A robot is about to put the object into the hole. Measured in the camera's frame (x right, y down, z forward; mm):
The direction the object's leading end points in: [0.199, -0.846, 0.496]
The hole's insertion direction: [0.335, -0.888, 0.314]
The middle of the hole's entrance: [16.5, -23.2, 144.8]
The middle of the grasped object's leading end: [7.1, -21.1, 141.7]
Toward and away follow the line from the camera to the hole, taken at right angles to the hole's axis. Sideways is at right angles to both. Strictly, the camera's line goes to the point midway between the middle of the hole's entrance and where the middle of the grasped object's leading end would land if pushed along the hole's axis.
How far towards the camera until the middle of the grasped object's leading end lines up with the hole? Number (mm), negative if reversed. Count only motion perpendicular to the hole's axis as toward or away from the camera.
-1
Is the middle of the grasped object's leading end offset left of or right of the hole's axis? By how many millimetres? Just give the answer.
Left, 8 mm
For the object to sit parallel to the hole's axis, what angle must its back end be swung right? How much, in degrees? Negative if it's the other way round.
-7
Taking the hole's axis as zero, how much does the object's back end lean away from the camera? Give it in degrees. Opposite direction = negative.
-11
